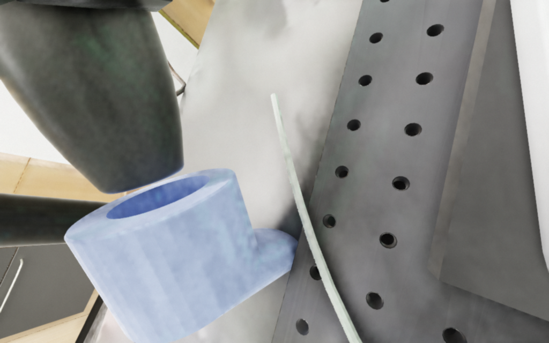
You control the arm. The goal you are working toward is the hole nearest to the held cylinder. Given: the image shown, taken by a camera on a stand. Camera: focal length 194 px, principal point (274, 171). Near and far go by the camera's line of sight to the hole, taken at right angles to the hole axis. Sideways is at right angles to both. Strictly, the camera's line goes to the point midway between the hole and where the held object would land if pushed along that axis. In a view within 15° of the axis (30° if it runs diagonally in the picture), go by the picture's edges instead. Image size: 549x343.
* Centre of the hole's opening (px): (163, 193)
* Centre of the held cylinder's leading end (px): (148, 180)
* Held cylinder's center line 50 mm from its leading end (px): (74, 16)
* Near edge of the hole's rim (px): (169, 204)
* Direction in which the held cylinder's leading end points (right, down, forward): [0.24, 0.93, 0.26]
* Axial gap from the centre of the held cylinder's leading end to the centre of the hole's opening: 5.4 mm
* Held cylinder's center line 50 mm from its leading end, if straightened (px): (73, 14)
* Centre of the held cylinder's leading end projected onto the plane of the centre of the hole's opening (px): (154, 194)

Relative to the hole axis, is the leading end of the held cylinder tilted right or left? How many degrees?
0°

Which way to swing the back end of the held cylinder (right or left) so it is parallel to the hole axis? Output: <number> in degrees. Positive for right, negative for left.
0

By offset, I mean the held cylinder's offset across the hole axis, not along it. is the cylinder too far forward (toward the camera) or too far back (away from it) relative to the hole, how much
too far back, 3.1 mm
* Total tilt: 1°
